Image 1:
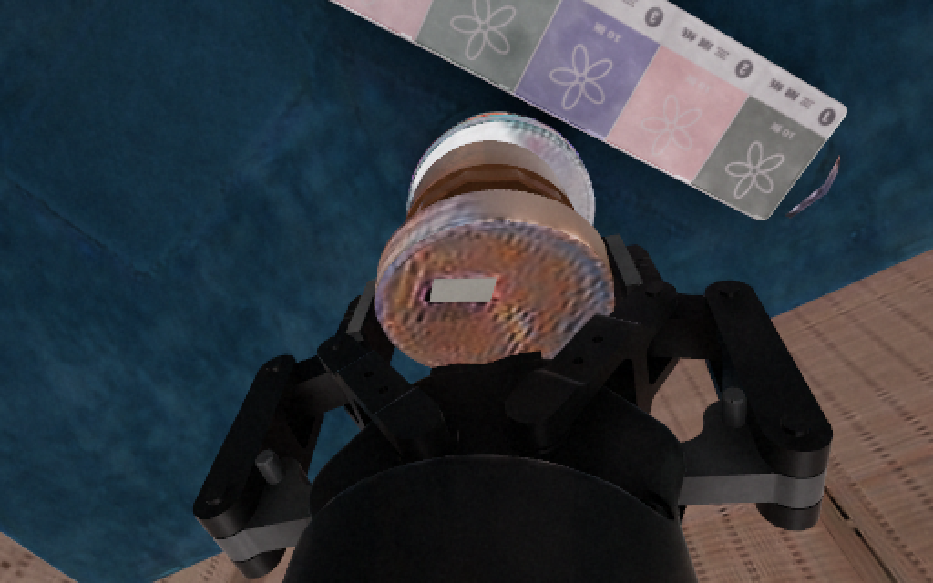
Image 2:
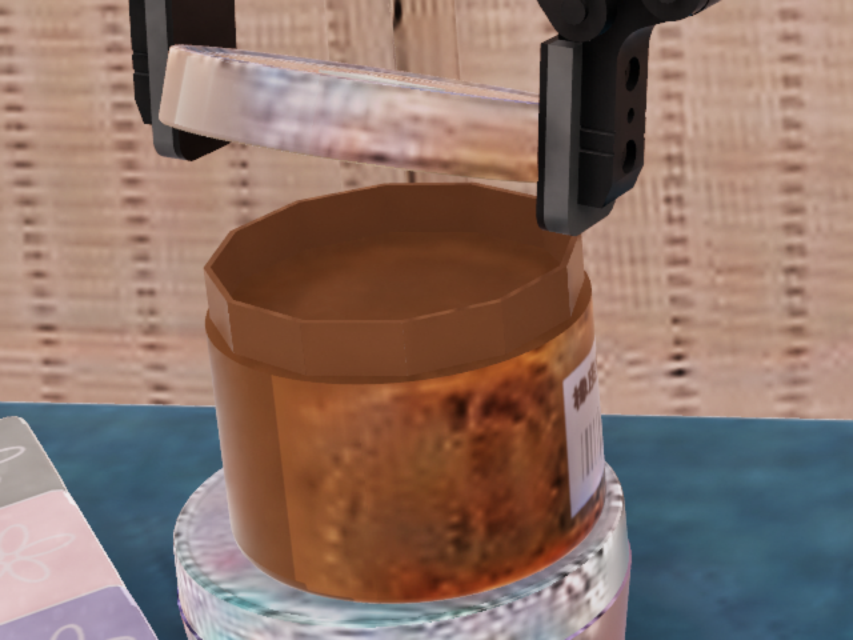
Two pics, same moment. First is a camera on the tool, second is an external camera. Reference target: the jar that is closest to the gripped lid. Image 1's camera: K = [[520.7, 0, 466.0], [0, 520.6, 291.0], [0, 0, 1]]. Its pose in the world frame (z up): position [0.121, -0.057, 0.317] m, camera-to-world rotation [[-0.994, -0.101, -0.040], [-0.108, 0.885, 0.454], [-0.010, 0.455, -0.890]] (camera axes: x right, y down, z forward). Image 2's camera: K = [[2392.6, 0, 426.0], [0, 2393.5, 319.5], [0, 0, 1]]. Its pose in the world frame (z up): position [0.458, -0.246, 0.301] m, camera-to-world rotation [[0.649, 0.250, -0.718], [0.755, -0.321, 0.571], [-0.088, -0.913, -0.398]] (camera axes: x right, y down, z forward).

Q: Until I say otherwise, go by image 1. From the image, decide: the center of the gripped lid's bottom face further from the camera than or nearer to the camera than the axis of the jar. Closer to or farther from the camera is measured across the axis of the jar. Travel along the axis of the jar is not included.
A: nearer

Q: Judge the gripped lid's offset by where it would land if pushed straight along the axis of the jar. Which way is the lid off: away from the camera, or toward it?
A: toward

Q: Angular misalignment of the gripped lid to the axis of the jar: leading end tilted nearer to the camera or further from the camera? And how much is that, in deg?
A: nearer, 21°
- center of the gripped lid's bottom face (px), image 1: (492, 282)
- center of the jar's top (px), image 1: (492, 267)
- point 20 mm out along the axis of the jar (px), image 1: (494, 289)
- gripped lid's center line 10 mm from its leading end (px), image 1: (494, 302)
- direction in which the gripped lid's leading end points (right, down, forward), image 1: [-0.01, -0.74, 0.67]
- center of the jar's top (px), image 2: (392, 248)
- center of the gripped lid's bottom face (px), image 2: (370, 150)
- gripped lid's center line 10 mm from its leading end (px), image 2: (377, 99)
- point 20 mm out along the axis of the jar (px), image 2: (383, 155)
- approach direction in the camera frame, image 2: [0.09, 0.91, 0.40]
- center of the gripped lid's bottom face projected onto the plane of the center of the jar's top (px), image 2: (381, 255)
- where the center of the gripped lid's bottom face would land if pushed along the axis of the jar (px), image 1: (490, 257)
